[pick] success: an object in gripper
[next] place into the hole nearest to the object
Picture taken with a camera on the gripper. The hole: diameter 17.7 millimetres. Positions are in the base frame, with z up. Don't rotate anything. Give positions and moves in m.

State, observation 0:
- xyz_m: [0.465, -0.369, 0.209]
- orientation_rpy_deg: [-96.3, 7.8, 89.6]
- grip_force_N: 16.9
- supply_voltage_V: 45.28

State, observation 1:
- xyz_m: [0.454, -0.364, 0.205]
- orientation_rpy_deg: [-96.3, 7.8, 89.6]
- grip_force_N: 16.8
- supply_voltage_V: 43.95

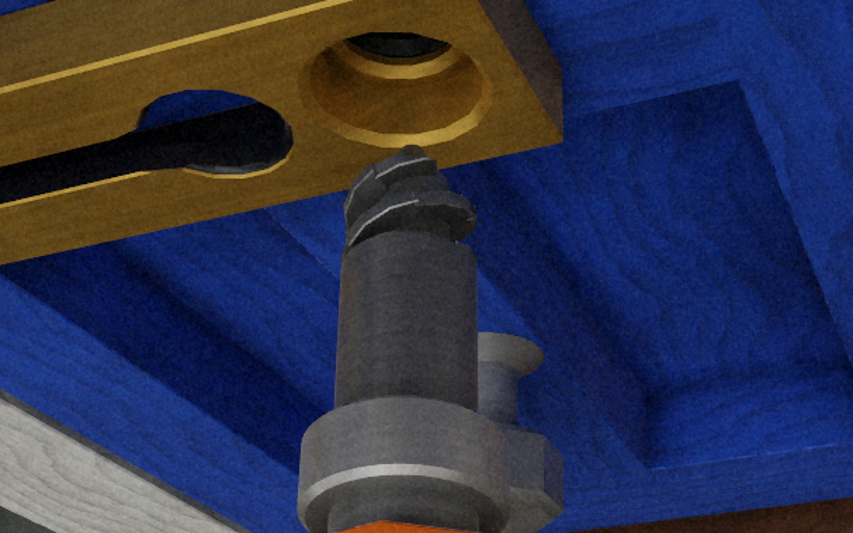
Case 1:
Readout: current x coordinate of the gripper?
0.454
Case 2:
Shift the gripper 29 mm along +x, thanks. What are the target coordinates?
[0.483, -0.364, 0.205]
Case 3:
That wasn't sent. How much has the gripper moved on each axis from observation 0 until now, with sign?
[-0.011, 0.005, -0.004]
